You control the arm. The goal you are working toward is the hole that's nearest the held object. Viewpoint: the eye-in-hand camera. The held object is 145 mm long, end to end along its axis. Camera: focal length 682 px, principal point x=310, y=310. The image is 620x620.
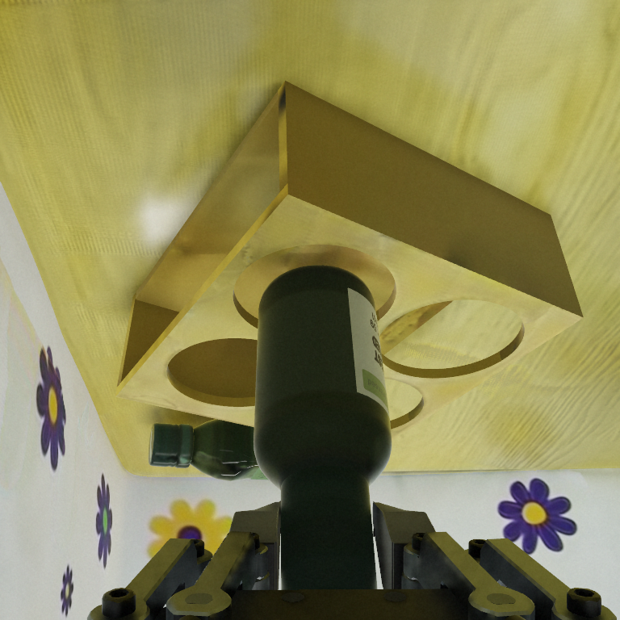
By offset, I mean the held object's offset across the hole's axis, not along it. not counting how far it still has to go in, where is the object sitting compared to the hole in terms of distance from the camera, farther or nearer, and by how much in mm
nearer, 7.3 mm

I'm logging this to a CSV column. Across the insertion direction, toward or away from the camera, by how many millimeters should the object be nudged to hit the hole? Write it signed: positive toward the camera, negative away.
-7.3

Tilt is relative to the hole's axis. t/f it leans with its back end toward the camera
true
